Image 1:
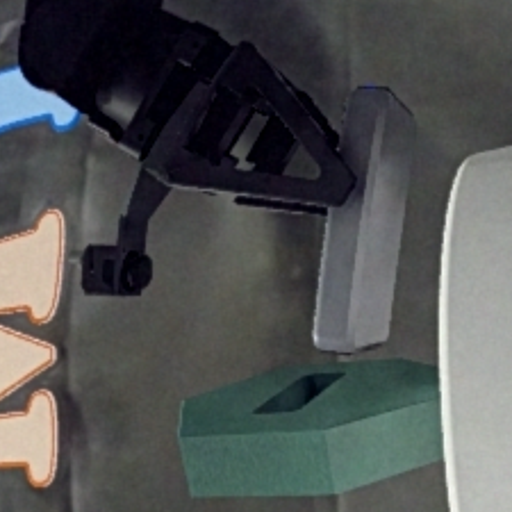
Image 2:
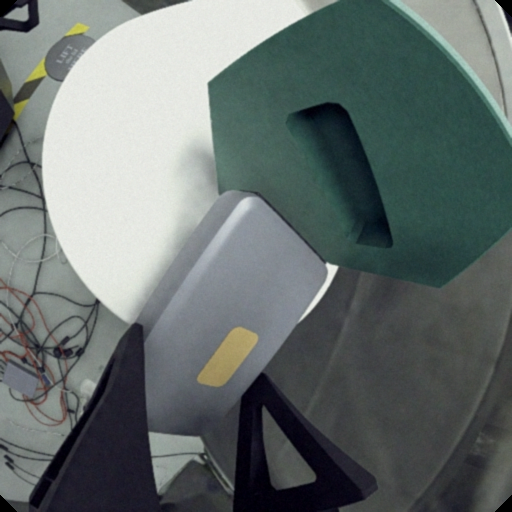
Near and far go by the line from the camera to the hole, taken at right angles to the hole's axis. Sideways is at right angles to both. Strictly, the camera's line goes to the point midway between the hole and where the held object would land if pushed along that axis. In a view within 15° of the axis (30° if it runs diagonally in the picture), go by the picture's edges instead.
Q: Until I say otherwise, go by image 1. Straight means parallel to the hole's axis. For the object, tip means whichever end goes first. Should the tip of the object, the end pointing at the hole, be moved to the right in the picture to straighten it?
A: Yes
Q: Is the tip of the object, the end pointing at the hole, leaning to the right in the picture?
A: No
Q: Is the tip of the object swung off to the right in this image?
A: No.
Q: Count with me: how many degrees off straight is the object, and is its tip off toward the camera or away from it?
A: 4 degrees, toward the camera.
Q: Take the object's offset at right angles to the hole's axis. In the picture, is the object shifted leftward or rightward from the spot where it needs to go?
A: It's shifted rightward.
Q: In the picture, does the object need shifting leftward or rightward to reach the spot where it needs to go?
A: It needs shifting leftward.
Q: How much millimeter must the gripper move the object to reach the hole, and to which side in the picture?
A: 26 mm to the left
